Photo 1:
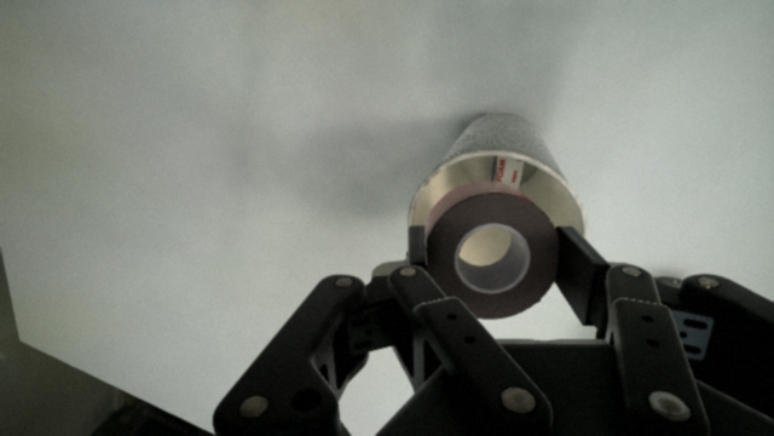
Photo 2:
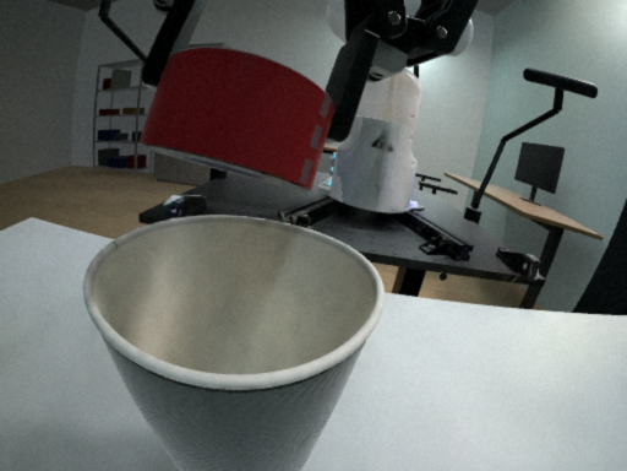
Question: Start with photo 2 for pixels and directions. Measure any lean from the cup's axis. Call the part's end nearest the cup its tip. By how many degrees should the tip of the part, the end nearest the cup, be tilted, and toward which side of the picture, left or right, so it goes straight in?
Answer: 12° to the right

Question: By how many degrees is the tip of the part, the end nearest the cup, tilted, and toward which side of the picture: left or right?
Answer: 12° to the left

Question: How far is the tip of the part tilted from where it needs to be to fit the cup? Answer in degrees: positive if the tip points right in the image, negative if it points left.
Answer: -12°

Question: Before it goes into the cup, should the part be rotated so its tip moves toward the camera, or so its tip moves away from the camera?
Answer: It should be rotated so its tip moves away from the camera.

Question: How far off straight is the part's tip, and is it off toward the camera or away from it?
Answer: 12°, toward the camera

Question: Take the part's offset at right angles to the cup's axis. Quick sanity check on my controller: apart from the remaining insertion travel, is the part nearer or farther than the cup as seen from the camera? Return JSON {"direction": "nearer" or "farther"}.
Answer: {"direction": "farther"}

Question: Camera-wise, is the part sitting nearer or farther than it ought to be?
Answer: farther

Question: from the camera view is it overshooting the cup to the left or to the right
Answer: to the left
